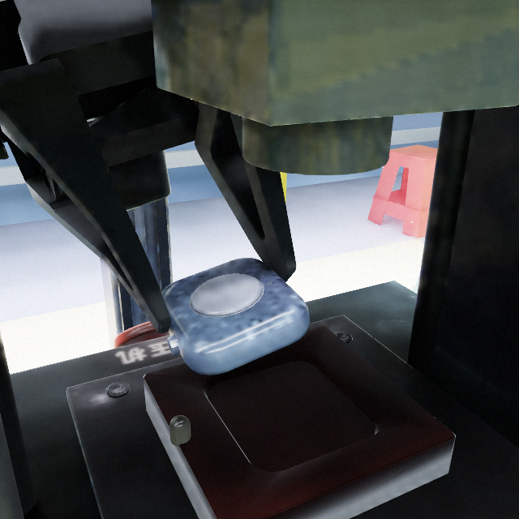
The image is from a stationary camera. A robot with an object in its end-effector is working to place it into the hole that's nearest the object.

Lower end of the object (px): [233, 321]
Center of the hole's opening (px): [288, 402]
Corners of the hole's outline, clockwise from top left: [194, 379], [307, 347], [393, 427], [260, 479]
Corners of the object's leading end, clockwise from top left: [157, 311], [259, 272], [321, 333], [198, 387]
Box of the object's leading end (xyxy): [157, 272, 321, 387]
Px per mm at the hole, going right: 2.9
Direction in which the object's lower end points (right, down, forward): [0.17, 0.86, 0.48]
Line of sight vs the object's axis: 55°
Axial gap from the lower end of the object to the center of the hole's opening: 32 mm
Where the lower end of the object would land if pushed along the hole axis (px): [234, 404]
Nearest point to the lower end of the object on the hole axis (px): [291, 319]

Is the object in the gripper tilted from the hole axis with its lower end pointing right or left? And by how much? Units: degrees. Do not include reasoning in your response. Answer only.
10° right

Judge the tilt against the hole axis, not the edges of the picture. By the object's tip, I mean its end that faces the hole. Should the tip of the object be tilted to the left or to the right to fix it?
The tip should be tilted to the left.

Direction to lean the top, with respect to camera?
Away from the camera.

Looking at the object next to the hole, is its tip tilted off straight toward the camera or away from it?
Its tip is tilted off away from the camera.

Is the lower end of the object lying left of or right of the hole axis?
Left

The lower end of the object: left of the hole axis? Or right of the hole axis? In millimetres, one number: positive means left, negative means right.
18

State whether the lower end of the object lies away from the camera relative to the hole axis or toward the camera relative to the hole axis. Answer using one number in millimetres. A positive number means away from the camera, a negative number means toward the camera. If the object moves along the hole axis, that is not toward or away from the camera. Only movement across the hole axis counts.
-2

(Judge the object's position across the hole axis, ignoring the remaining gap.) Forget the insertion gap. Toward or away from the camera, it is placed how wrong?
Too much toward the camera

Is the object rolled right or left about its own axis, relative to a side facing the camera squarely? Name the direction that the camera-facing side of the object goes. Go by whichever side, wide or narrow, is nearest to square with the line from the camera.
Right
